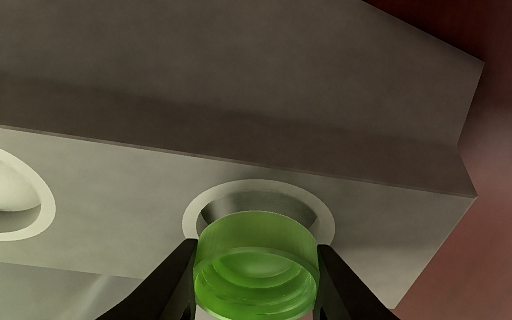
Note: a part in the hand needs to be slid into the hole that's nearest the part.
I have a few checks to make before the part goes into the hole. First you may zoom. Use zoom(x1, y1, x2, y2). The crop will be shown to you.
zoom(150, 90, 380, 320)
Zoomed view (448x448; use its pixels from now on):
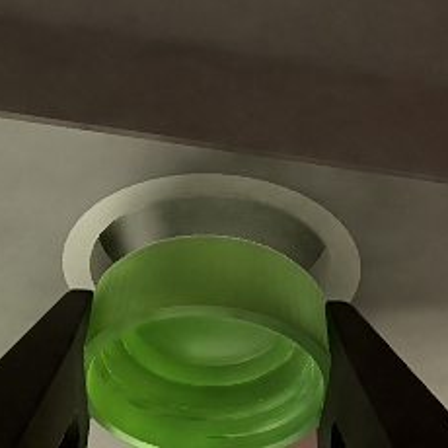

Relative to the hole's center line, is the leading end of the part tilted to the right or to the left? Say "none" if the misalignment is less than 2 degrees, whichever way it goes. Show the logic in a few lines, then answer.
Leading end at (209, 309)
10 mm back along its center line: (207, 373)
If it were straight, that would be at (207, 376)
The difference has a component of 0.2 px to the left
At about 8.2 px/mm, that's 0.2 / 8.2 = 0.0 mm
Its tail end leans asin(0.0 / 10) = 0° that way
Answer: none

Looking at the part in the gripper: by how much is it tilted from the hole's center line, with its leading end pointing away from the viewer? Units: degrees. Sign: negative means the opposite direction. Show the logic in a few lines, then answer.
If it were straight, the part would be seen about 53° from end-on
It's seen about 49° from end-on
Its tail end leans 53 - 49 = 4° toward the viewer, so its leading end points away from the viewer
Answer: 4

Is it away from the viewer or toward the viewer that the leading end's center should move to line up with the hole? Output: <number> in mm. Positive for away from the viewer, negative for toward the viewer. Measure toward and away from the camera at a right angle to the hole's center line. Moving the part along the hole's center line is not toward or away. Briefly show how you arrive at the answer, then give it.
Leading end at (209, 309), hole at (211, 274)
Gap along the axis ≈ 4.4 mm
Pushed straight in, it lands at (209, 282)
Its miss has a component of 7.9 px away from the viewer
Scale that way ≈ 4.73 px/mm
Offset = 7.9 / 4.73 = 1.7 mm
Answer: -1.7
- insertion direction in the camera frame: [0.02, -0.68, 0.74]
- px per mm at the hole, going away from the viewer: 4.8
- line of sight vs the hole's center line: 51 degrees
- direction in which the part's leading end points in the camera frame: [0.02, -0.62, 0.78]
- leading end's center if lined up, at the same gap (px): (210, 301)
